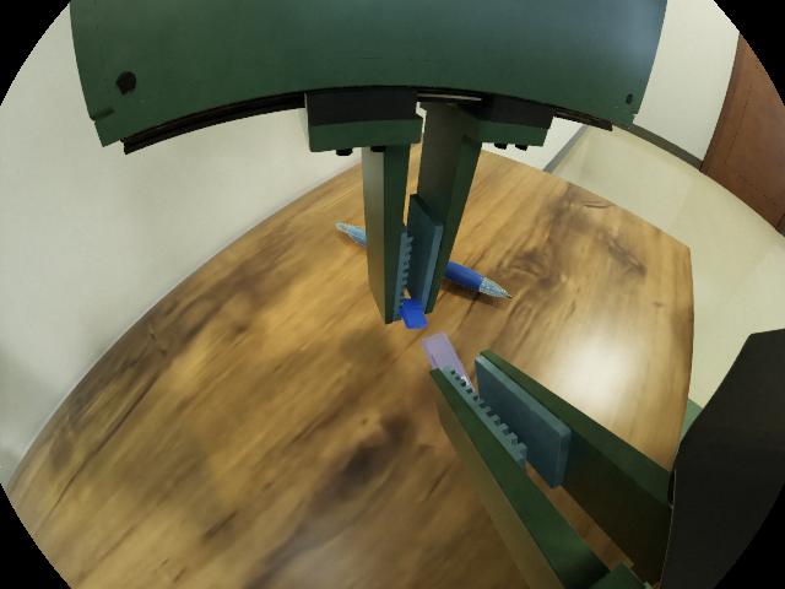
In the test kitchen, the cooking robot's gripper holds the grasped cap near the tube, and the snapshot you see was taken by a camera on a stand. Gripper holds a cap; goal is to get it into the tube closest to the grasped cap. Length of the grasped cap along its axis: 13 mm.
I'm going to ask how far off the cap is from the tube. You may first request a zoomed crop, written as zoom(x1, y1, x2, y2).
zoom(340, 250, 470, 380)
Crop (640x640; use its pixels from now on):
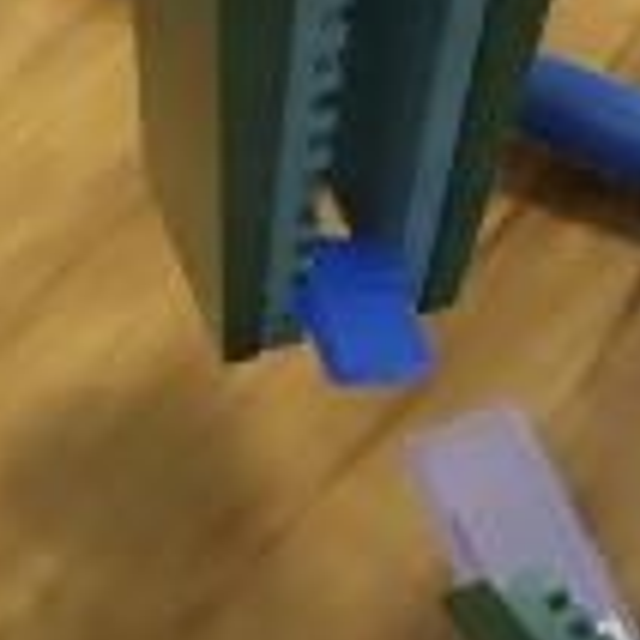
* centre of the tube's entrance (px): x=459, y=430
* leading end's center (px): x=383, y=374
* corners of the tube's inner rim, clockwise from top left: x=408, y=436, x=511, y=401, x=507, y=423, x=407, y=458
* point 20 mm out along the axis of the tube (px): x=374, y=258
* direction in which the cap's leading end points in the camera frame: [0.32, 0.78, -0.53]
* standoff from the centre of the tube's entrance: 0.0033 m
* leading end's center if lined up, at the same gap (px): x=444, y=400
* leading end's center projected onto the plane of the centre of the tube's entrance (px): x=398, y=406
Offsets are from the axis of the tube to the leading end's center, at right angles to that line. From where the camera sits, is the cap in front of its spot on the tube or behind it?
in front
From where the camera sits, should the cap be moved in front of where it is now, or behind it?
behind
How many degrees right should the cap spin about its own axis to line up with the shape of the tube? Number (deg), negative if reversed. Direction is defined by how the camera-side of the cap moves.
-28.9
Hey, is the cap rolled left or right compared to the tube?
right
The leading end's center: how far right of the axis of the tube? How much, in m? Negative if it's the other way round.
-0.0037
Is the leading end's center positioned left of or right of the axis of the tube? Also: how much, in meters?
0.0037 m left
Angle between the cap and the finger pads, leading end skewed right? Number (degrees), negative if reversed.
-0.5
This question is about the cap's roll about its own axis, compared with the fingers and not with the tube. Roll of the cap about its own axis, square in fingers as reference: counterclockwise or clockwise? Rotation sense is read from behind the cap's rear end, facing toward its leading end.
counterclockwise
